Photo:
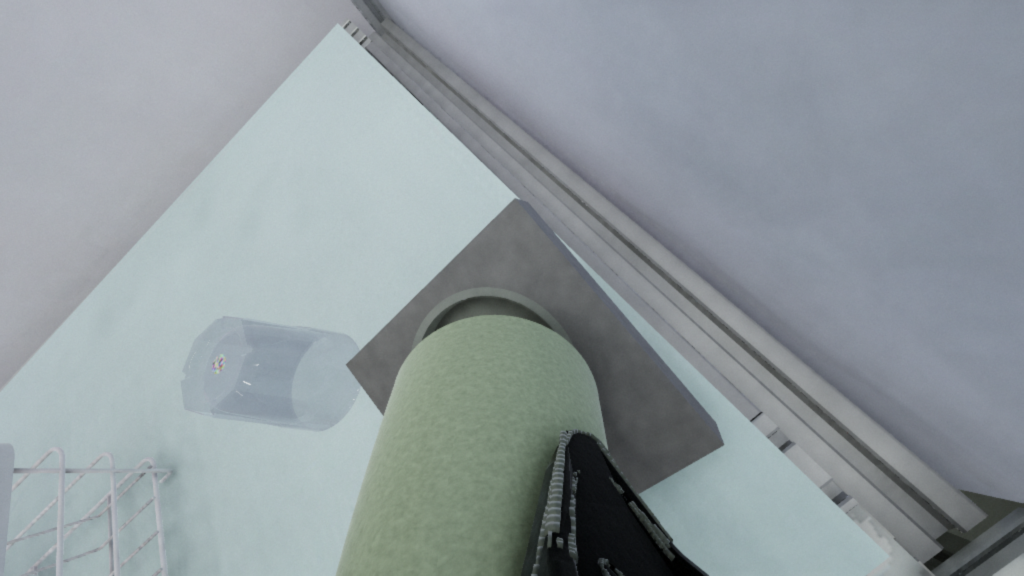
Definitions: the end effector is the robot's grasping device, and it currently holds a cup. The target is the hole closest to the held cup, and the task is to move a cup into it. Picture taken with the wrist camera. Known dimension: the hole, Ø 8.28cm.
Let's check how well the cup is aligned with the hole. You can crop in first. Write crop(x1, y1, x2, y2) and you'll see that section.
crop(250, 86, 740, 576)
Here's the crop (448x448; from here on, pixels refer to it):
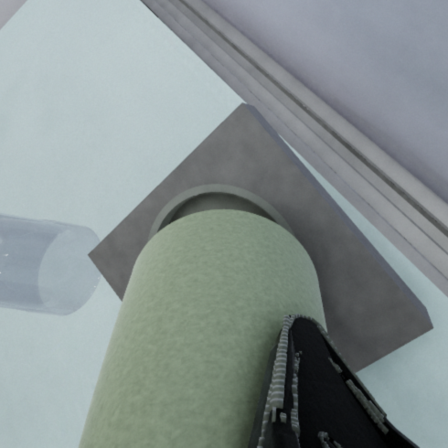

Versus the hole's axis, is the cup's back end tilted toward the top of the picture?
no

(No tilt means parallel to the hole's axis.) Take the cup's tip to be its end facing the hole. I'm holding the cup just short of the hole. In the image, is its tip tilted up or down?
Up

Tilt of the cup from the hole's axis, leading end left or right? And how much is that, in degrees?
18° left

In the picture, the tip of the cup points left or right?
left
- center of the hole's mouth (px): (219, 268)
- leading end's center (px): (224, 297)
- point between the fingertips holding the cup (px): (181, 414)
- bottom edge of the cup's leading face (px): (225, 373)
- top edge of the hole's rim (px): (219, 191)
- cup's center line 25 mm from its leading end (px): (221, 336)
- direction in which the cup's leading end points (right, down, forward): [0.00, -0.28, 0.96]
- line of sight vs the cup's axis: 34°
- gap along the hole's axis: 34.2 mm
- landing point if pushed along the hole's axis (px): (247, 270)
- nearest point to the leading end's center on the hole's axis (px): (191, 293)
